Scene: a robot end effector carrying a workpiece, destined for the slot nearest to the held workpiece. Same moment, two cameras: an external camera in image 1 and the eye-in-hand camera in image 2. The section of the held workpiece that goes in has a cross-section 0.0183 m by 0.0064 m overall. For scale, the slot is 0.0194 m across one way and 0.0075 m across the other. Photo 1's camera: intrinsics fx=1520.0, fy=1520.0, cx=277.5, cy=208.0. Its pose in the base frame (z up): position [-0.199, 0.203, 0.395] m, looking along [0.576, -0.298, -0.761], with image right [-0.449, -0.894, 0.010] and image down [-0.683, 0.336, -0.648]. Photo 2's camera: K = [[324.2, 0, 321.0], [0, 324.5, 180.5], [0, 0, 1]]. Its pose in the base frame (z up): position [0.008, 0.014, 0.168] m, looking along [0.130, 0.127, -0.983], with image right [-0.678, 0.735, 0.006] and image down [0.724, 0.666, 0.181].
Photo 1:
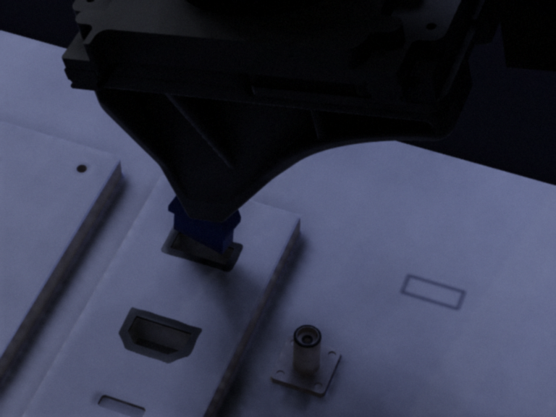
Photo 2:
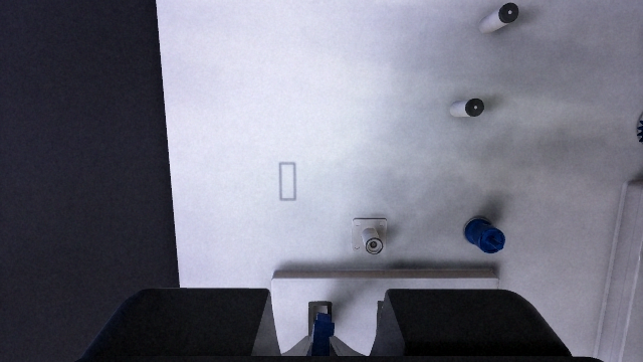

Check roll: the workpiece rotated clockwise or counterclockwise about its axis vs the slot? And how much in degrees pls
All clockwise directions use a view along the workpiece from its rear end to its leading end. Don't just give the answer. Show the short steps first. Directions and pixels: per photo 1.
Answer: Across its leading end, its midline runs from x=179, y=222 to x=227, y=248
Matched to the slot, that would run from x=176, y=225 to x=229, y=244
So it's rolled about 10° clockwise
Answer: clockwise, 10°
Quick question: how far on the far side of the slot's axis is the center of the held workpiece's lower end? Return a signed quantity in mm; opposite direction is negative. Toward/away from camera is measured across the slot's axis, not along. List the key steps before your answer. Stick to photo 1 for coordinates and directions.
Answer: Photo 1: leading end at x=203, y=235, slot at x=202, y=248
Photo 2: leading end at x=320, y=330, slot at x=320, y=322
Let g be the gap along the axis, d the offset away from photo 1's camera, and s the offset to the right in photo 1
s ≈ 0.4 mm
In photo 1 it looks 4.1 mm out along the axis: 0.63 g + 0.78 d = 4.1
In photo 2 it looks 0.3 mm across the axis (right is positive): -0.91 d - 0.41 s = 0.3
Solving: g = 7.1 mm, d = -0.5 mm
Answer: -0.5
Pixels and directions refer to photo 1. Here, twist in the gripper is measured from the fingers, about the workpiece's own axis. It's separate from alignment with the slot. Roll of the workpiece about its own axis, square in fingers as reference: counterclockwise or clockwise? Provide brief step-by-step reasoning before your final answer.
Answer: Across its leading end, its midline runs from x=179, y=222 to x=227, y=248
Square in the fingers, that would run from x=176, y=225 to x=229, y=244
So it's rolled about 10° clockwise
Answer: clockwise
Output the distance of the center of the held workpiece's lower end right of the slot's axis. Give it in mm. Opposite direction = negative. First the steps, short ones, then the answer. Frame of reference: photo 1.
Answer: Leading end at x=203, y=235, slot at x=202, y=248
Gap along the axis ≈ 7.1 mm
Pushed straight in, it lands at x=203, y=249
Its miss has a component of 1.4 px right
Scale that way ≈ 3.12 px/mm
Offset = 1.4 / 3.12 = 0.4 mm
Answer: 0.4
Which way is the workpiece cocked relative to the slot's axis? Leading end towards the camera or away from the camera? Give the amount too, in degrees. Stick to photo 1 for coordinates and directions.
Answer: away, 1°
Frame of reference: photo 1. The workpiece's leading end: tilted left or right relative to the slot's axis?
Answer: left
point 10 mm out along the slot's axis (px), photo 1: x=201, y=228
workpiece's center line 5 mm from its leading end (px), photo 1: x=203, y=225
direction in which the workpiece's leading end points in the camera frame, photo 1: [-0.08, 0.64, 0.77]
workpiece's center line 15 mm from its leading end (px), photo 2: x=320, y=349
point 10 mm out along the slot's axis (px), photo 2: x=320, y=335
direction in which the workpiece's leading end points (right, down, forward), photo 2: [0.00, -0.12, 0.99]
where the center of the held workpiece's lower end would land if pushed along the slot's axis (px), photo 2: x=320, y=321
